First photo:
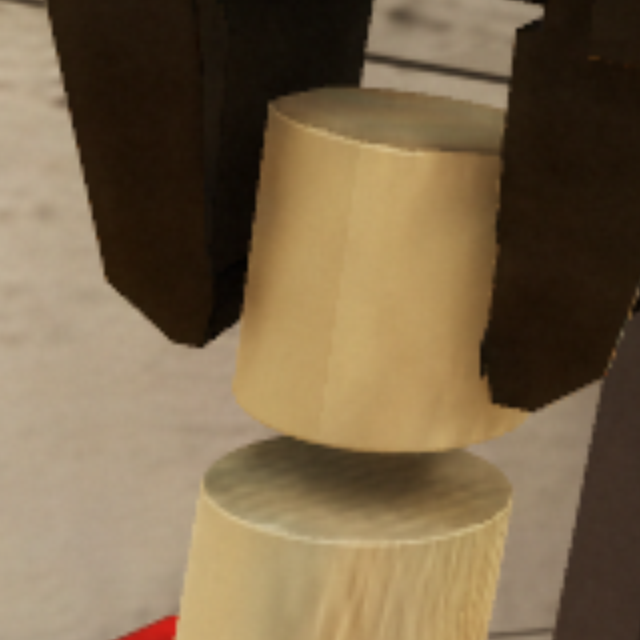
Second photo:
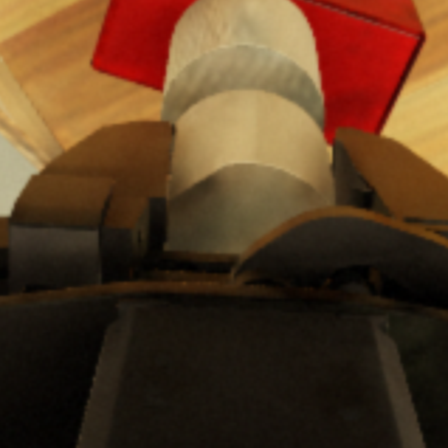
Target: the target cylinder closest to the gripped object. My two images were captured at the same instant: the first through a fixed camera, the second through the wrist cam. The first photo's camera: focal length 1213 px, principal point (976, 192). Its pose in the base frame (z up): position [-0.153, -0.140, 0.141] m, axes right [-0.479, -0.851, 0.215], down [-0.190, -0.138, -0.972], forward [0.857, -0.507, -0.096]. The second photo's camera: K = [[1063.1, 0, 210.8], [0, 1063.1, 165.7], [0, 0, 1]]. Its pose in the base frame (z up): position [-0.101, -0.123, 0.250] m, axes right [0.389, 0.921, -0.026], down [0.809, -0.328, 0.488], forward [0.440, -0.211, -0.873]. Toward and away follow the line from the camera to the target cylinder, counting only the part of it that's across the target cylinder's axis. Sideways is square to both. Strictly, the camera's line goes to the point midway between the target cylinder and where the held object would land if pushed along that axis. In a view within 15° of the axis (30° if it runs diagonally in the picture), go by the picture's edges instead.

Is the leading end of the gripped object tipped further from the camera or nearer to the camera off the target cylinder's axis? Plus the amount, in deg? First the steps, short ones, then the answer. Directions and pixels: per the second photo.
Leading end at (245, 167)
20 mm back along its center line: (245, 222)
If it were straight, that would be at (245, 232)
The difference has a component of 9.3 px nearer to the camera
At about 5.61 px/mm, that's 9.3 / 5.61 = 1.7 mm
Its back end leans asin(1.7 / 20) = 5° that way, so its leading end points further from the camera
So: 5° further

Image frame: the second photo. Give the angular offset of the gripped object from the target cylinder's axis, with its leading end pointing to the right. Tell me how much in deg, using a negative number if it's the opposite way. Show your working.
Leading end at (245, 167)
20 mm back along its center line: (245, 222)
If it were straight, that would be at (245, 232)
The difference has a component of 0.6 px to the left
At about 6.65 px/mm, that's 0.6 / 6.65 = 0.1 mm
Its back end leans asin(0.1 / 20) = 0° that way
So: 0

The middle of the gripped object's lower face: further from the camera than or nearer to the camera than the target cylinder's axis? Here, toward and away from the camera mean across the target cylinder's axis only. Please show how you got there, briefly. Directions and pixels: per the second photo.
The second photo: leading end at (245, 167), target cylinder at (242, 121)
The first photo: leading end at (390, 394), target cylinder at (366, 478)
Let g be the gap along the axis, d the offset away from the second photo's camera, and s the offset to the right in the second photo
s ≈ 0.5 mm
In the second photo it looks 7.7 mm out along the axis: 0.45 g + 0.89 d = 7.7
In the first photo it looks 8.6 mm out along the axis: 0.93 g + 0.36 d + 0.1 s = 8.6
Solving: g = 7.3 mm, d = 5.0 mm
So: further
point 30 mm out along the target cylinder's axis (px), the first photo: (417, 188)
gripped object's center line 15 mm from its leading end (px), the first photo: (412, 257)
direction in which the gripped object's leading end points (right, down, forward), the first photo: [-0.23, 0.96, 0.18]
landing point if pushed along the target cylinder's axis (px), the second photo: (245, 147)
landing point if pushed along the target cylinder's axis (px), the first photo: (379, 461)

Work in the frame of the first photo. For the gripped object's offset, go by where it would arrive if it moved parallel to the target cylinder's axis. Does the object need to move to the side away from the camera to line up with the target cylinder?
No

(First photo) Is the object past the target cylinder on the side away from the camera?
Yes
